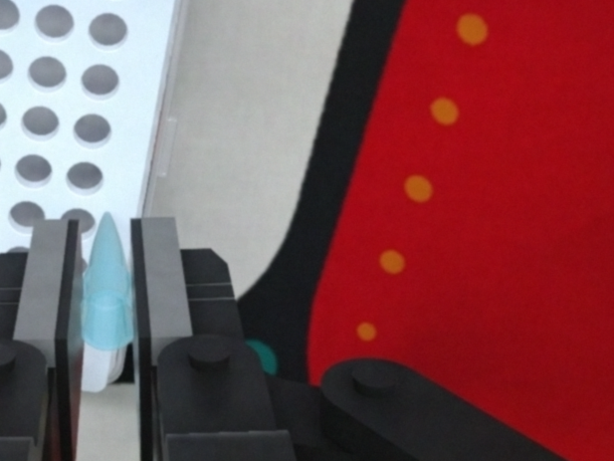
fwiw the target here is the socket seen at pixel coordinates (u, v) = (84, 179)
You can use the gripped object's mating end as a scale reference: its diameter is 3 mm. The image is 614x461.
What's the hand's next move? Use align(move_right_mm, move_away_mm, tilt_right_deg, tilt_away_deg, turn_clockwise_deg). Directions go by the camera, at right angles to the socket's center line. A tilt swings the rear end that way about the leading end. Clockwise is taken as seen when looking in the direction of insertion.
align(-4.9, -6.6, 0, 12, 0)
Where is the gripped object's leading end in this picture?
[107, 215]
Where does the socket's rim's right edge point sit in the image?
[103, 180]
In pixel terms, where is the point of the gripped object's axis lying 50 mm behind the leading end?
[107, 282]
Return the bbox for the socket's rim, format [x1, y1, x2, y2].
[66, 162, 103, 196]
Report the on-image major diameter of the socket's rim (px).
37 px
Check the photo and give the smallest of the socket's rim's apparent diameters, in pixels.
34 px
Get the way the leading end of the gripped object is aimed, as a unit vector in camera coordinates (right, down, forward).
[-0.01, -0.18, 0.98]
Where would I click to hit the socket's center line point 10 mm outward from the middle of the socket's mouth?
[83, 200]
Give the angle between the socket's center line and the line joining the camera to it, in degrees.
24 degrees
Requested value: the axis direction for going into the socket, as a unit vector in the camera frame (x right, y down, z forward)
[0.00, -0.39, 0.92]
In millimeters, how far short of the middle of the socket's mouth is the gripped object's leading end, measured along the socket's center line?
2.5 mm
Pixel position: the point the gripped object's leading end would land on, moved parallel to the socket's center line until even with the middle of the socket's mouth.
[107, 209]
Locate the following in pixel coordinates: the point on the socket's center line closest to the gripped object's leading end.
[84, 184]
